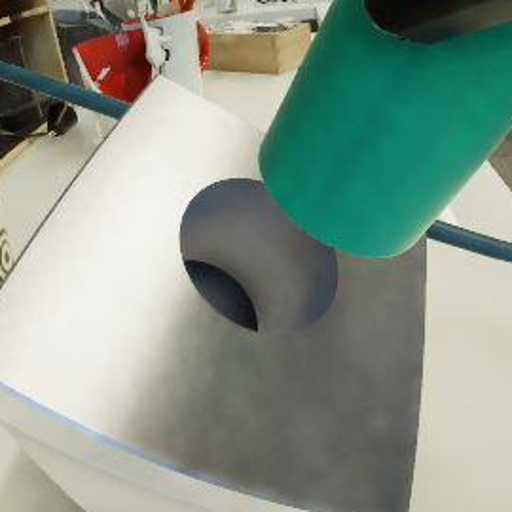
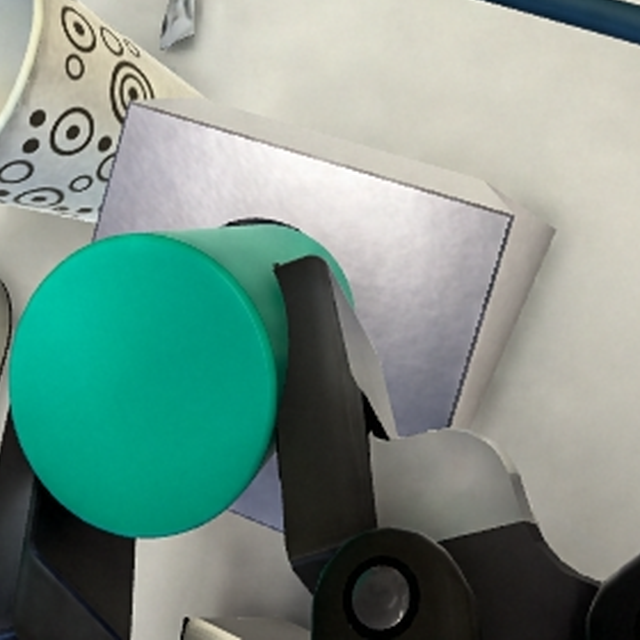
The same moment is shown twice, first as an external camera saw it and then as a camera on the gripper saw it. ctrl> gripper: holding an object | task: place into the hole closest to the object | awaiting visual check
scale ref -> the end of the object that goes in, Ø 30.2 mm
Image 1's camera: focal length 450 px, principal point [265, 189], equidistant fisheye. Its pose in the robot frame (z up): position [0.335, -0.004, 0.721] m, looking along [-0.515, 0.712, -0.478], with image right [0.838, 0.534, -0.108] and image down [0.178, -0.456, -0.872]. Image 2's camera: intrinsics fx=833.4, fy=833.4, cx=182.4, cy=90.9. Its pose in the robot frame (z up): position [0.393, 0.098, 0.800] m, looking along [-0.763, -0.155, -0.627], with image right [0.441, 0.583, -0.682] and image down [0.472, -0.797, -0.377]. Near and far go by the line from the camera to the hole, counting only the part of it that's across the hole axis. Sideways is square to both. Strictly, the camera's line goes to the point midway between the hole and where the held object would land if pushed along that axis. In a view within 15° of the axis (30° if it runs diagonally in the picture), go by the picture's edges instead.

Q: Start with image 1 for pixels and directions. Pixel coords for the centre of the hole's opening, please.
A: [264, 250]
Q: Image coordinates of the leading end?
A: [342, 185]
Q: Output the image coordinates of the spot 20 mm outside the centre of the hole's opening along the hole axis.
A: [322, 188]
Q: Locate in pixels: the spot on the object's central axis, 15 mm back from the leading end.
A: [388, 113]
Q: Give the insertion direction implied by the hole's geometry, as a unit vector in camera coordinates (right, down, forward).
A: [-0.44, 0.56, 0.70]
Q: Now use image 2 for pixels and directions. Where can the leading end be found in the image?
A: [268, 313]
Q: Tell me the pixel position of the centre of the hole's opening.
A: [258, 301]
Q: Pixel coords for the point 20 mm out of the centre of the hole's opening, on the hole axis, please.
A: [239, 330]
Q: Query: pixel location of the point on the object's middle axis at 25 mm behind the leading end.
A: [226, 332]
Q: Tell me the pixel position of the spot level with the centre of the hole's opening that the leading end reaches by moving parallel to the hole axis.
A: [282, 287]
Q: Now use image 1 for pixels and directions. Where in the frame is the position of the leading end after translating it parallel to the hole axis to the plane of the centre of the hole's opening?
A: [286, 242]
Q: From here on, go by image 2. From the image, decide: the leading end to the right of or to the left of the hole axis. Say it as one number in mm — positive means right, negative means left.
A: 2.6
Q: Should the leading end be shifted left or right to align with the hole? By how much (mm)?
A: 2.6 mm left
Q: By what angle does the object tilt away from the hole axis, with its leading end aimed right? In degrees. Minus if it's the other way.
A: 9
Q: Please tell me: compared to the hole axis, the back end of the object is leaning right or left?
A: Left
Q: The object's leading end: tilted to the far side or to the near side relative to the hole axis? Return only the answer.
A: Far side
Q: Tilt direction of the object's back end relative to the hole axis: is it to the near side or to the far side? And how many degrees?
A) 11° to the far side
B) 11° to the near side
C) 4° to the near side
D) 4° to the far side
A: C
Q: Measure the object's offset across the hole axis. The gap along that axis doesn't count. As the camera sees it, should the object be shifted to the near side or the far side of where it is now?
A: the far side
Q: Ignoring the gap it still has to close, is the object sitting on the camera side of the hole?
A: Yes
